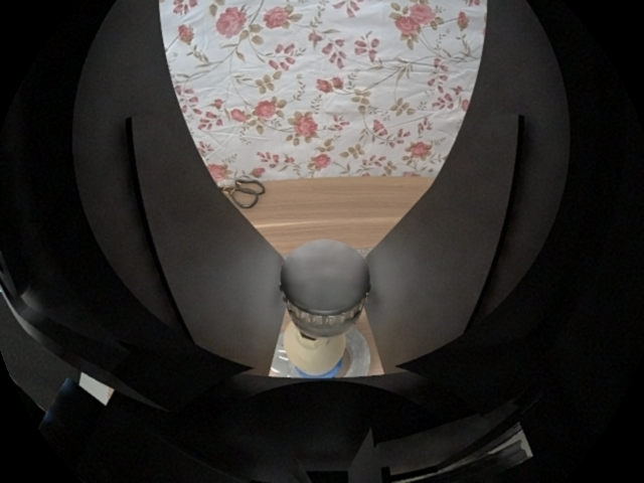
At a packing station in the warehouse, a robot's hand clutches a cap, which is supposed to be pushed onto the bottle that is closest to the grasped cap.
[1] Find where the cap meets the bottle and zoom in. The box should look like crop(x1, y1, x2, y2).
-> crop(250, 240, 400, 390)
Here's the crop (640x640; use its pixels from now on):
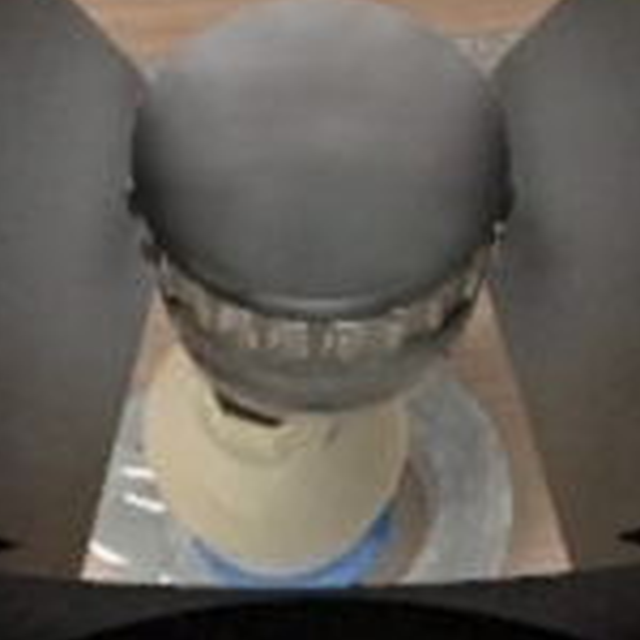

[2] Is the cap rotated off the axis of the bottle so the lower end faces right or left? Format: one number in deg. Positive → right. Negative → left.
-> 0

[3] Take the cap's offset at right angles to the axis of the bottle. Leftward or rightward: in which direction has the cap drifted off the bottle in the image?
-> Rightward

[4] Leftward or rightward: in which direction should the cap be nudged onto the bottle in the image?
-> Leftward

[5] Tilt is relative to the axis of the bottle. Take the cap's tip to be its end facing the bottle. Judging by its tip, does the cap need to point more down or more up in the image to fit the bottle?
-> up

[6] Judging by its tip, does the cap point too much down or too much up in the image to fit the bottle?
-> down

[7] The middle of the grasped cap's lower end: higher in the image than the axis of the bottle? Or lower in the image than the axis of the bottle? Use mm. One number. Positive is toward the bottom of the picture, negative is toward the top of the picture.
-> +9.8

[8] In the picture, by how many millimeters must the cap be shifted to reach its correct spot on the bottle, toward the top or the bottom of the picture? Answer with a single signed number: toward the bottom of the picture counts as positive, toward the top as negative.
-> -9.8 mm
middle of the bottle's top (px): (269, 362)
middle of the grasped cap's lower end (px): (319, 278)
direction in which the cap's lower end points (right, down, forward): [0.01, 0.64, 0.77]
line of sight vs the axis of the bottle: 14 degrees
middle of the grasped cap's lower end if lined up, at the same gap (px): (242, 195)
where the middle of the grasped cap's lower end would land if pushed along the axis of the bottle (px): (316, 414)
